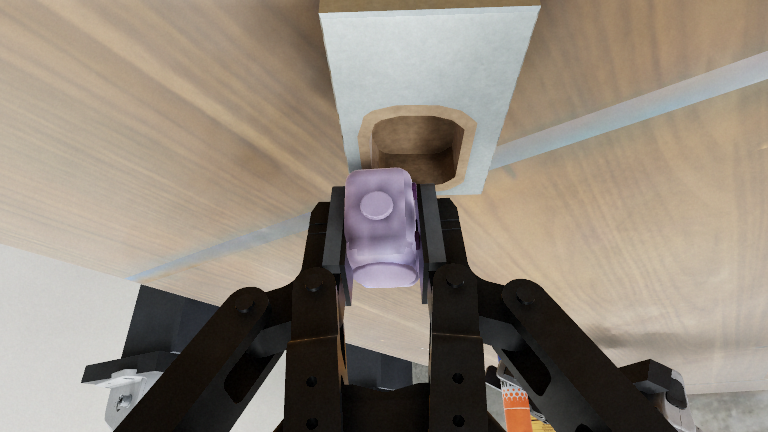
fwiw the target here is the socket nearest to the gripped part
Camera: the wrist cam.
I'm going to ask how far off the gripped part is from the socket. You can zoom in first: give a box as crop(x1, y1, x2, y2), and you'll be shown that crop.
crop(240, 30, 540, 330)
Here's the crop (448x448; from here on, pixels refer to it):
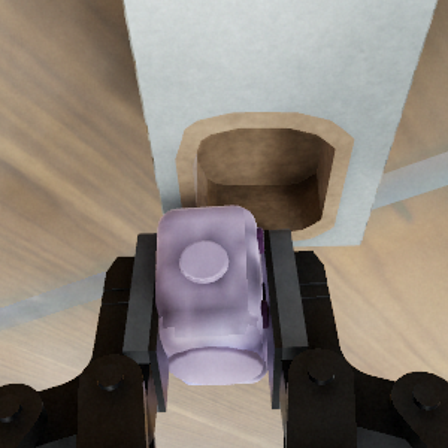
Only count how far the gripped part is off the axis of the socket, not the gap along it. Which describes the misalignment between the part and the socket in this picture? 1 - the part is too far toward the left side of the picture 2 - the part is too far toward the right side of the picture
1
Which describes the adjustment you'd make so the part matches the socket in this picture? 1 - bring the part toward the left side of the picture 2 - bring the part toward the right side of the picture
2
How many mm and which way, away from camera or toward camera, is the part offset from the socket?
15.3 mm away from the camera.
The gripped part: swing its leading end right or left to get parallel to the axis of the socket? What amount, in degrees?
Right, 0.3°
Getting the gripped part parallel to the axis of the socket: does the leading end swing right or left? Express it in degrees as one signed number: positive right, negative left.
0.3
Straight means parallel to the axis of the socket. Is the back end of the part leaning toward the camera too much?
Yes
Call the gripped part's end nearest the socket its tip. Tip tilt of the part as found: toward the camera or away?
As found, the tip is tilted 1.6° away from the camera.
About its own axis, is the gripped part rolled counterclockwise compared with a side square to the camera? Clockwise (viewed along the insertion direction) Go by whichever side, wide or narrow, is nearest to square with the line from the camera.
Yes
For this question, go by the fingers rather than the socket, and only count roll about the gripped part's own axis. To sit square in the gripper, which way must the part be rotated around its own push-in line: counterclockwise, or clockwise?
It must be rotated clockwise, by 5.7 degrees.
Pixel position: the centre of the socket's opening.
[261, 186]
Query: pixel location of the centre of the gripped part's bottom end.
[213, 238]
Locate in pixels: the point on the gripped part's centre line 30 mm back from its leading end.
[214, 352]
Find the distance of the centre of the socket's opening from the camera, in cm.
14.8 cm
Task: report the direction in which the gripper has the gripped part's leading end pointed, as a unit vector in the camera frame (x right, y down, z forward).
[-0.01, -0.87, 0.50]
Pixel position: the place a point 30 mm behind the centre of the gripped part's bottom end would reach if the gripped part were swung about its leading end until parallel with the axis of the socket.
[213, 353]
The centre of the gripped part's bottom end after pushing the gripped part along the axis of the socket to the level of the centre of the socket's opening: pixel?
[213, 224]
